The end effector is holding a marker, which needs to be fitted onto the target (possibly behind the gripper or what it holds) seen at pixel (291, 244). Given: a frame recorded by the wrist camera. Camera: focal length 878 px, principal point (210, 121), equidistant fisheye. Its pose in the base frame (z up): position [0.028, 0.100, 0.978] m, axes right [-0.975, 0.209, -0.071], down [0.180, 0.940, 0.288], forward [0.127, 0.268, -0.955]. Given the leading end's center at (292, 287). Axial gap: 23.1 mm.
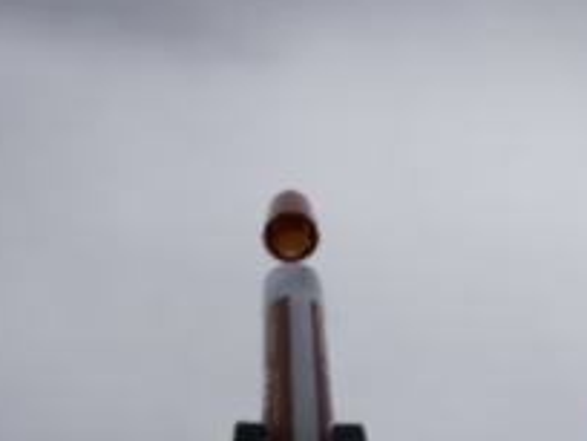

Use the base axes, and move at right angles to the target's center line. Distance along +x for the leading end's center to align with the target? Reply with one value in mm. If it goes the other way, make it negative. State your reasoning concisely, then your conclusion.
Move right ≈ 0.0 mm, along [-0.99, 0.15, 0.00]
Move to the far side ≈ -3.3 mm, along [0.15, 0.99, 0.00]
x: 0.0 × -0.99 + -3.3 × 0.15 = -0.5 mm
Final answer: -0.5
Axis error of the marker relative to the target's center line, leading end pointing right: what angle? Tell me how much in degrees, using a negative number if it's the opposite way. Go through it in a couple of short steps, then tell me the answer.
Leading end at (292, 287)
50 mm back along its center line: (296, 395)
If it were straight, that would be at (295, 382)
The difference has a component of 1.5 px right
At about 4.13 px/mm, that's 1.5 / 4.13 = 0.4 mm
Its rear end leans asin(0.4 / 50) = 0° that way
Final answer: 0
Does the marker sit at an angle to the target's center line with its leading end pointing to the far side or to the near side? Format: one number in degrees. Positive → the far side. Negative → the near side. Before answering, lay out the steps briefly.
If it were straight, the marker would be seen about 28° from end-on
It's seen about 32° from end-on
Its rear end leans 32 - 28 = 4° to the far side, so its leading end points to the near side
Final answer: -4
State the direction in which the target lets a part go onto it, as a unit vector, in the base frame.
[0.00, 0.00, -1.00]
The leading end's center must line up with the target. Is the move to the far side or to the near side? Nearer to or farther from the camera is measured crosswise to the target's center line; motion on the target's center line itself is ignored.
Near side
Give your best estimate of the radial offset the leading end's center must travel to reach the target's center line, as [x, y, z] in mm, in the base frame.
[-0.5, -3.2, 0.0]
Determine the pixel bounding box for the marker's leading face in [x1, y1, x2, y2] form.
[262, 262, 322, 312]
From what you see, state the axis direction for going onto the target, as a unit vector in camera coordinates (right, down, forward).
[0.07, -0.29, 0.95]
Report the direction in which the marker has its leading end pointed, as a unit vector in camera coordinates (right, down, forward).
[0.06, -0.36, 0.93]
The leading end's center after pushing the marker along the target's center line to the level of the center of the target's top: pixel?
(291, 254)
